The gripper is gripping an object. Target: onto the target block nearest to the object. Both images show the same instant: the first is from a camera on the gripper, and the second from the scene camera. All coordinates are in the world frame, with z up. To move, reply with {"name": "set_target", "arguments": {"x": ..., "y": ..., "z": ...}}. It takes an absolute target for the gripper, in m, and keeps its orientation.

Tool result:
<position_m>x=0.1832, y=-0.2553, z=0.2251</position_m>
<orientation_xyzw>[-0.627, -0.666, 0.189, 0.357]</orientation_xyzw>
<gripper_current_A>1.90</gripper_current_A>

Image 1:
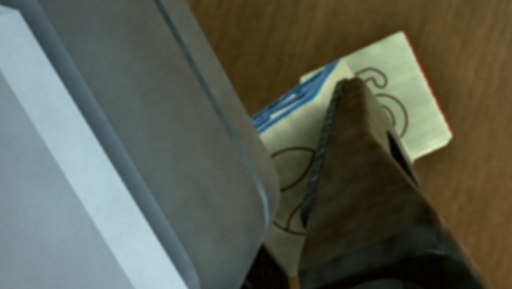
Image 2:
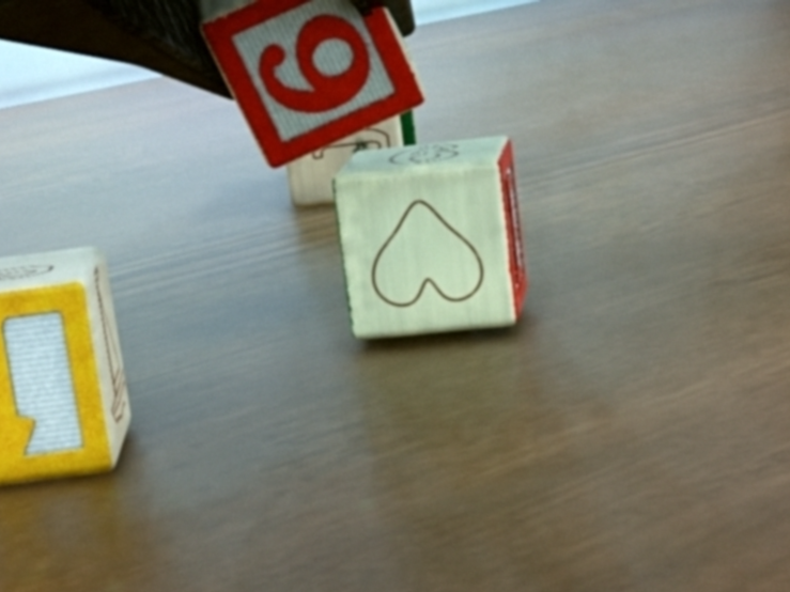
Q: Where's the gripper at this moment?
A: x=0.1832, y=-0.2553, z=0.2251
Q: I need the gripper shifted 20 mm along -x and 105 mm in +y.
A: {"name": "set_target", "arguments": {"x": 0.1632, "y": -0.1503, "z": 0.2251}}
